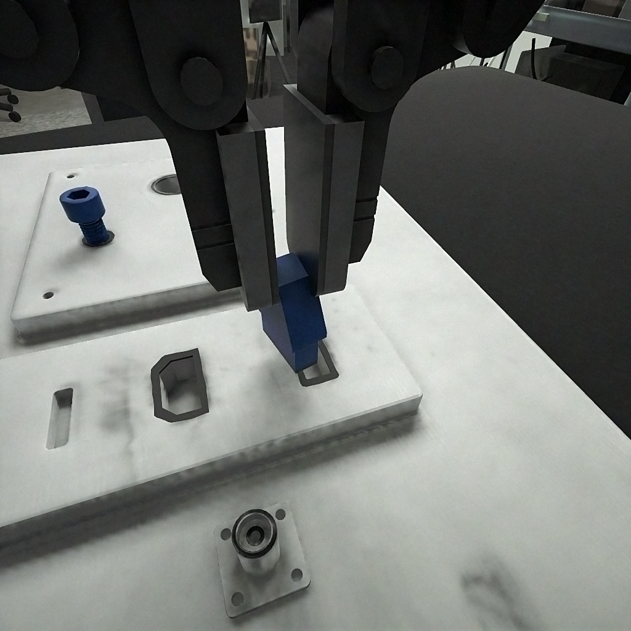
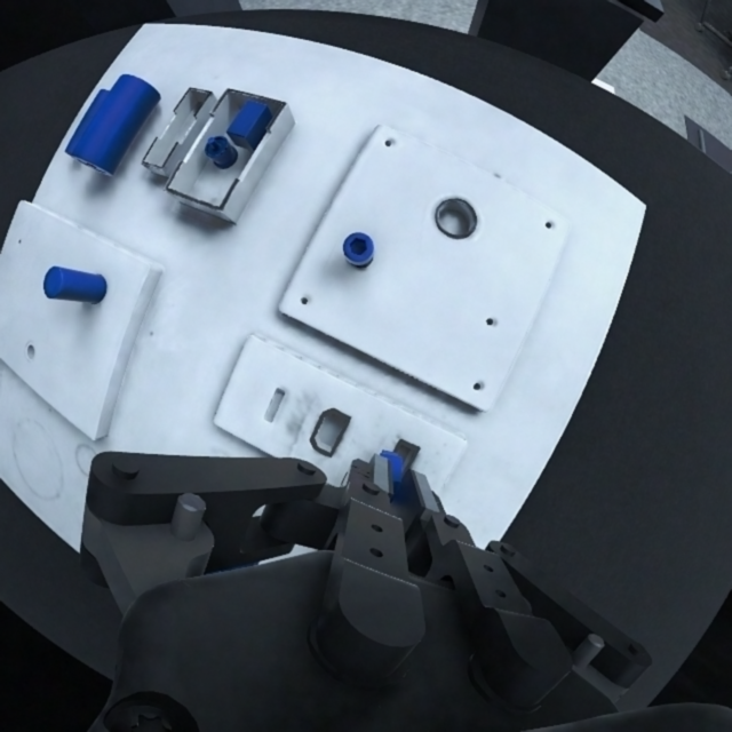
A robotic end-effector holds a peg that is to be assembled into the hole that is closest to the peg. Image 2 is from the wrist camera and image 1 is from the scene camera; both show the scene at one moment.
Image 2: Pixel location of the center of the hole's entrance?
x=398, y=464
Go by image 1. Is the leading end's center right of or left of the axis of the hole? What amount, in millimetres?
5.3 mm left
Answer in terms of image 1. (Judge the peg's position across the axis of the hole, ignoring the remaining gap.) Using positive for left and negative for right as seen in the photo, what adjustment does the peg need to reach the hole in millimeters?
-5.3 mm
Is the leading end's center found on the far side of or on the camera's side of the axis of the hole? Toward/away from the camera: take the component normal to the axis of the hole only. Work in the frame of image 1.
Camera's side
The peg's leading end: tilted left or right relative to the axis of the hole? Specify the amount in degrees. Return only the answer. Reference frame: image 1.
0.6° right
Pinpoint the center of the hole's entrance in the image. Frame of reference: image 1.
x=308, y=350
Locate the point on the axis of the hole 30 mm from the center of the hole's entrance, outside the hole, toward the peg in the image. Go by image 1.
x=309, y=270
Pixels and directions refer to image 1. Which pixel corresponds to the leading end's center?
x=289, y=345
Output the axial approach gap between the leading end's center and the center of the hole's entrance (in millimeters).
7.7
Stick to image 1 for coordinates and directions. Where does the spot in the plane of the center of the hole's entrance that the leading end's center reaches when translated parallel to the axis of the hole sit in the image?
x=289, y=363
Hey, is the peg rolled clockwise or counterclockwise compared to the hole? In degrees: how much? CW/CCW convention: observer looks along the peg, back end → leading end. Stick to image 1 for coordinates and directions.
13.1° counterclockwise
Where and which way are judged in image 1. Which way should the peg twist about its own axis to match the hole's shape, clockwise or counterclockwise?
Clockwise
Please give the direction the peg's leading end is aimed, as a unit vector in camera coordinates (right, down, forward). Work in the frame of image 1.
[-0.02, 0.72, 0.69]
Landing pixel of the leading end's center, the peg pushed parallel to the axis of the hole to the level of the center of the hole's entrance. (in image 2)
x=384, y=464
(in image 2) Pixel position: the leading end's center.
x=384, y=469
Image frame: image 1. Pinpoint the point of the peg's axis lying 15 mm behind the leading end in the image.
x=287, y=304
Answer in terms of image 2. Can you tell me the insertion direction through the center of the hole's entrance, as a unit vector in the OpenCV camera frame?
[0.02, -0.07, 1.00]
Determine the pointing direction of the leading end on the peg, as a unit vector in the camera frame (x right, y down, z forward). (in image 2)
[0.02, -0.05, 1.00]
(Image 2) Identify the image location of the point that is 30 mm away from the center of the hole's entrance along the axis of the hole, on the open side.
x=403, y=489
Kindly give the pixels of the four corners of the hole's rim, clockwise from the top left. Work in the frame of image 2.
x=401, y=444, x=415, y=450, x=396, y=484, x=382, y=478
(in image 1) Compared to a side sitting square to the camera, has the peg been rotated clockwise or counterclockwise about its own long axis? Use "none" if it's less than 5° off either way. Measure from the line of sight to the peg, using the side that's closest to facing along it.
Counterclockwise
